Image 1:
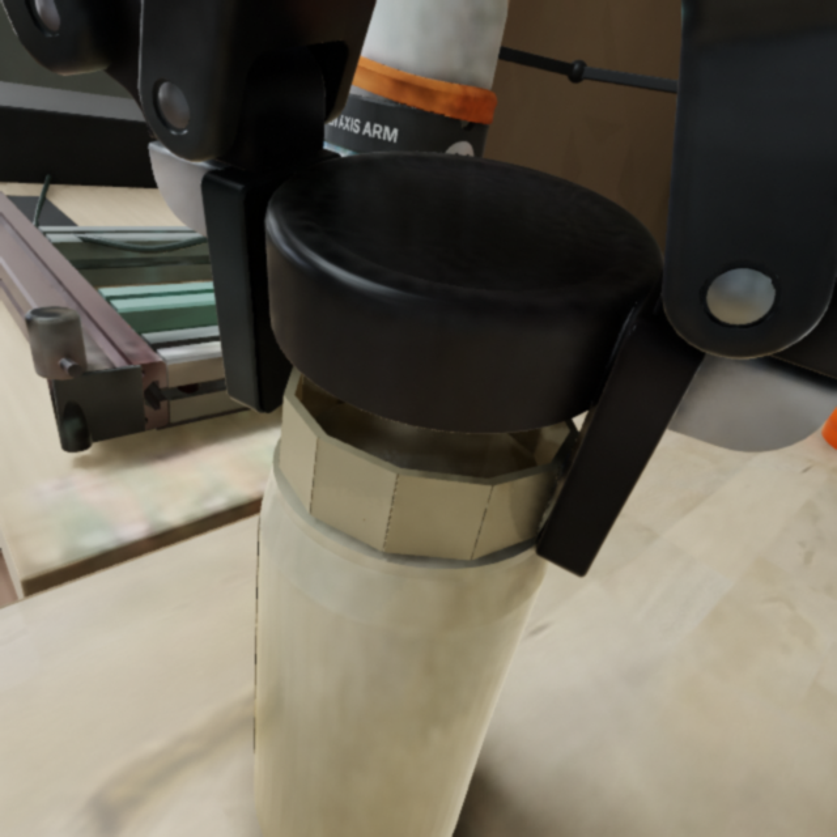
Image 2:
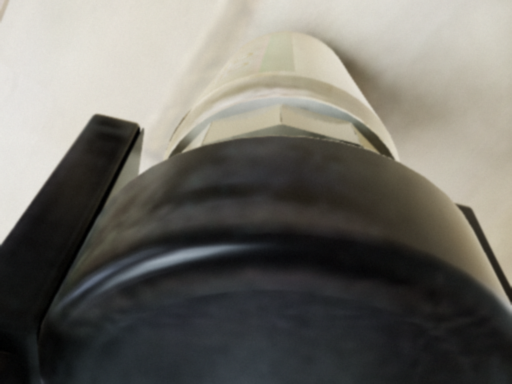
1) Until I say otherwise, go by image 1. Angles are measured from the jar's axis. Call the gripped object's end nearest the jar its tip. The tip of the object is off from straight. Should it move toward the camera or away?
toward

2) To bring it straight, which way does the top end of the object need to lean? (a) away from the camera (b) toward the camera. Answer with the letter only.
a

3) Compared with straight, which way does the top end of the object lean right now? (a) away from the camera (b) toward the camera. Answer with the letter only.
b

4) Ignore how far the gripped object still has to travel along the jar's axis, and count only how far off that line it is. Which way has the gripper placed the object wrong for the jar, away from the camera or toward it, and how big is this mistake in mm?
Away from the camera, 2.1 mm.

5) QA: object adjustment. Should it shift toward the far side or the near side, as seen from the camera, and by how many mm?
Near side, 2.1 mm

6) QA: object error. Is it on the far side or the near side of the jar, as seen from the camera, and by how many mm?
Far side, 2.1 mm
